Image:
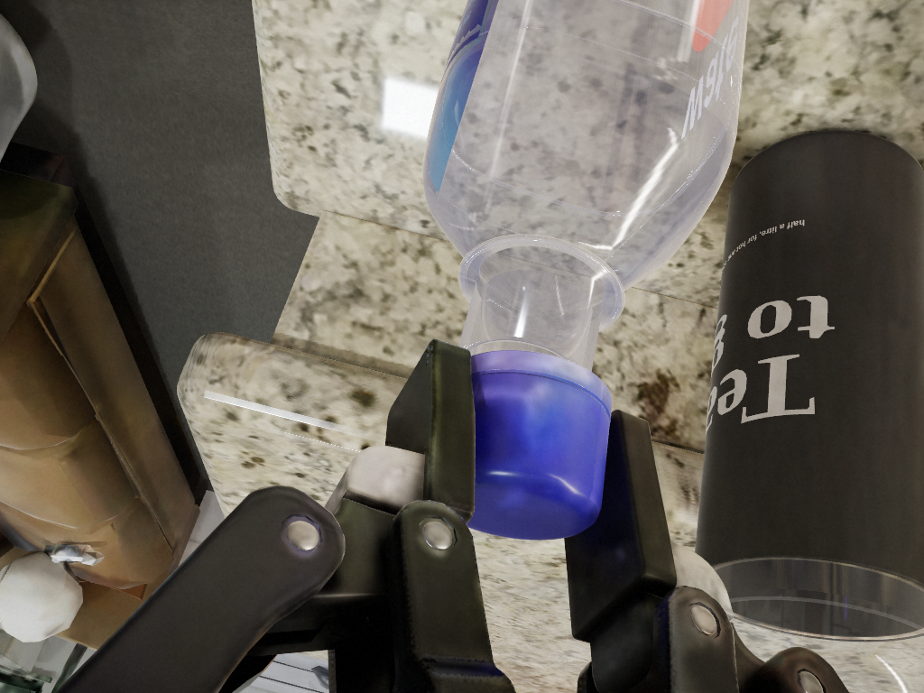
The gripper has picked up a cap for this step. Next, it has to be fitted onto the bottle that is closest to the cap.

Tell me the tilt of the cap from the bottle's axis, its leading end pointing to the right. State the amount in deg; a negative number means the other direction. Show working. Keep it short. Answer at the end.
Leading end at (527, 393)
20 mm back along its center line: (513, 494)
If it were straight, that would be at (506, 493)
The difference has a component of 7.8 px to the right
At about 5.85 px/mm, that's 7.8 / 5.85 = 1.3 mm
Its back end leans asin(1.3 / 20) = 4° that way, so its leading end points to the left
Answer: -4
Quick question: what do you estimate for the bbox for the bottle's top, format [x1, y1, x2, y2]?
[455, 336, 588, 407]
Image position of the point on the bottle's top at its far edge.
(515, 404)
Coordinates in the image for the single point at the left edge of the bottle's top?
(455, 359)
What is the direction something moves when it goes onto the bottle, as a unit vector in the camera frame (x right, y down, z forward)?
[0.22, -0.83, 0.51]
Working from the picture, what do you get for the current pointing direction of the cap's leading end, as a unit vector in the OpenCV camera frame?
[0.16, -0.85, 0.51]
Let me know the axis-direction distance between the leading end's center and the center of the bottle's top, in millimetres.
3.9 mm
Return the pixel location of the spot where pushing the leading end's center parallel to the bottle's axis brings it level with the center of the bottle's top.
(531, 375)
